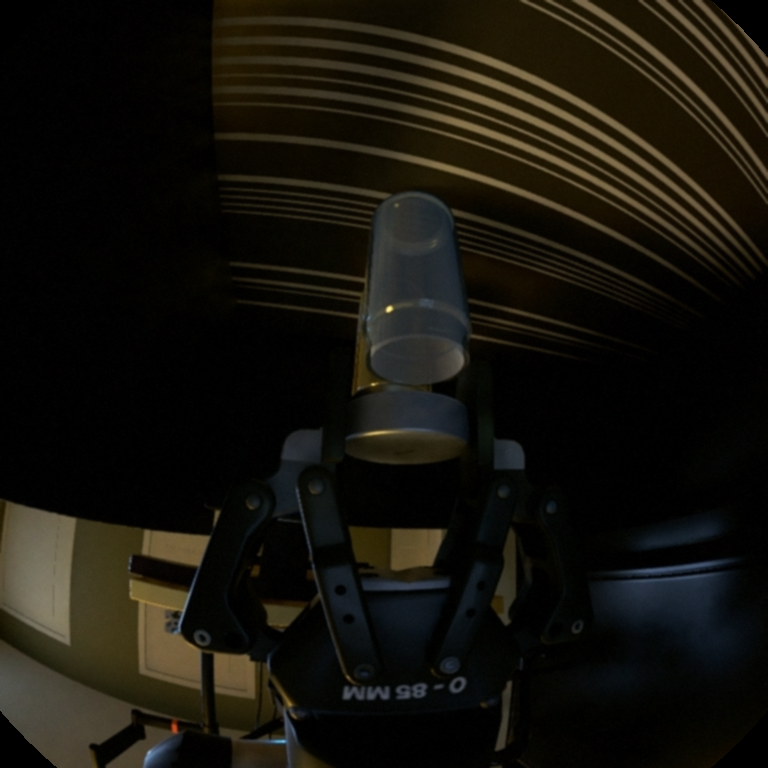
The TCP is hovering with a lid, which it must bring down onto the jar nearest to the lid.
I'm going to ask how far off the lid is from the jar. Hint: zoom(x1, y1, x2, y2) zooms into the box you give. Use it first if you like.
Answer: zoom(300, 300, 520, 520)
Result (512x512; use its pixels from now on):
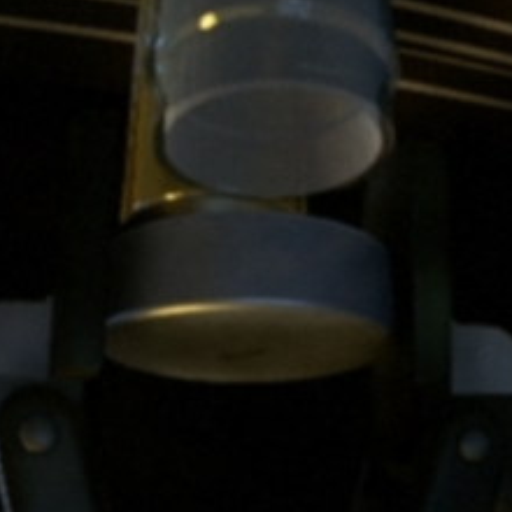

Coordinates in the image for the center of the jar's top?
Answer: (271, 89)

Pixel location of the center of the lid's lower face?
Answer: (244, 268)

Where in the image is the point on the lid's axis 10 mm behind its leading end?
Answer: (243, 332)

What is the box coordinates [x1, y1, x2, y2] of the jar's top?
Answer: [145, 10, 396, 151]

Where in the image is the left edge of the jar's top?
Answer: (145, 91)

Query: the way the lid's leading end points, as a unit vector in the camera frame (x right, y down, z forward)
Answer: [0.03, -0.91, 0.42]

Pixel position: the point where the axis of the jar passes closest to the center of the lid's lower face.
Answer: (274, 262)

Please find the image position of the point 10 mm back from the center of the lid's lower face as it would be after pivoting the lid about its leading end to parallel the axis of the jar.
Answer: (243, 331)

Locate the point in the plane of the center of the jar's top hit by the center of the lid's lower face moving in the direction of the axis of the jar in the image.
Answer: (245, 97)

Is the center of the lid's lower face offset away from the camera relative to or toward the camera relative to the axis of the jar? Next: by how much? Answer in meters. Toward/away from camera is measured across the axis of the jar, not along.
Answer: away, 0.0025 m

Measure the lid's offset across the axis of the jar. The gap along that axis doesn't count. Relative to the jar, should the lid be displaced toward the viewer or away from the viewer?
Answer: Toward the viewer

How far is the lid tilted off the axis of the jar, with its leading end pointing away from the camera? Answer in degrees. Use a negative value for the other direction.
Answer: -1
